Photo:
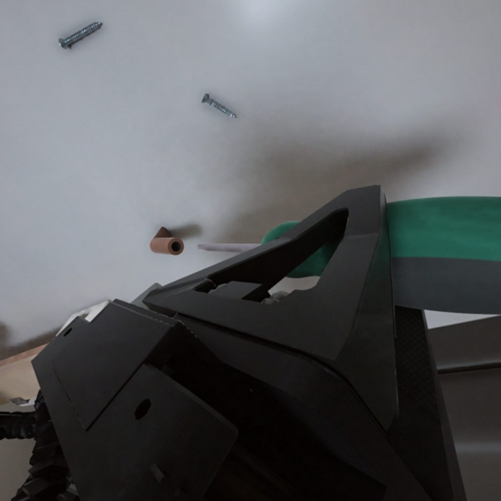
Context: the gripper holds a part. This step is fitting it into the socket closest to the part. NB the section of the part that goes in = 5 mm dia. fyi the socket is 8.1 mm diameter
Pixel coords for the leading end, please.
(197, 246)

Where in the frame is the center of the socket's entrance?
(176, 246)

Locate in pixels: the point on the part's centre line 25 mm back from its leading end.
(217, 247)

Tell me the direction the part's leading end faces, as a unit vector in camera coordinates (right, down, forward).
[-0.63, -0.02, 0.78]

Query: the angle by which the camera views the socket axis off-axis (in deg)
24.6

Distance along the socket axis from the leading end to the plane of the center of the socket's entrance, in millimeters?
43.4 mm

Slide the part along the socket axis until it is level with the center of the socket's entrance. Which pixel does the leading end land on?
(171, 245)

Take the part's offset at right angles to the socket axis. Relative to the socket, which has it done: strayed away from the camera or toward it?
toward

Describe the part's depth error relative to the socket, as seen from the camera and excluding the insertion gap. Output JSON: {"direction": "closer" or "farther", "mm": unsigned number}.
{"direction": "closer", "mm": 3.8}

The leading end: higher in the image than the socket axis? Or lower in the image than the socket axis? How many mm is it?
0.7 mm higher

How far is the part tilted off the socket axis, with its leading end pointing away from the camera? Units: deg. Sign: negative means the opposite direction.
-0.4

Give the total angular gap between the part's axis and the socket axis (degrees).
0.9

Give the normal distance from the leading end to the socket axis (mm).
3.8
